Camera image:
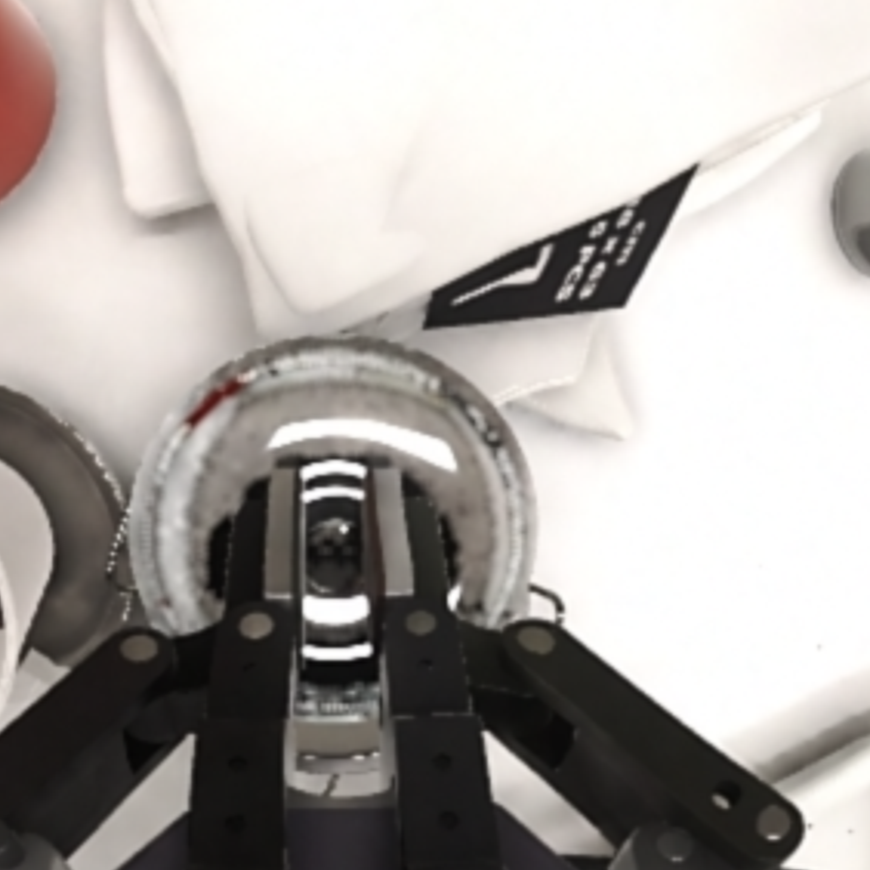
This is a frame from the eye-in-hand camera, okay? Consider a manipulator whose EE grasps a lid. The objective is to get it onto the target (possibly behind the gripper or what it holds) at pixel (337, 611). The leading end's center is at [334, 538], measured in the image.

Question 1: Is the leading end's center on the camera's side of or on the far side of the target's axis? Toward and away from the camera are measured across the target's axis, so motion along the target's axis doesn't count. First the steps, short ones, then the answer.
Leading end at [334, 538], target at [337, 611]
Gap along the axis ≈ 15.0 mm
Pushed straight on, it lands at [332, 523]
Its miss has a component of 88.3 px towards the camera
Scale that way ≈ 3.79 px/mm
Offset = 88.3 / 3.79 = 23.3 mm
=> camera's side
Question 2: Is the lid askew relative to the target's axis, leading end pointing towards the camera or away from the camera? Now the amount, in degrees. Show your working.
Leading end at [334, 538]
10 mm back along its center line: [335, 548]
If it were straight, that would be at [335, 549]
The difference has a component of 0.4 px towards the camera
At about 4.38 px/mm, that's 0.4 / 4.38 = 0.1 mm
Its back end leans asin(0.1 / 10) = 1° that way, so its leading end points away from the camera
=> away, 1 degree
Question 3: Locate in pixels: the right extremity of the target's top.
[531, 588]
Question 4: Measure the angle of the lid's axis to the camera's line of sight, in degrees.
14 degrees
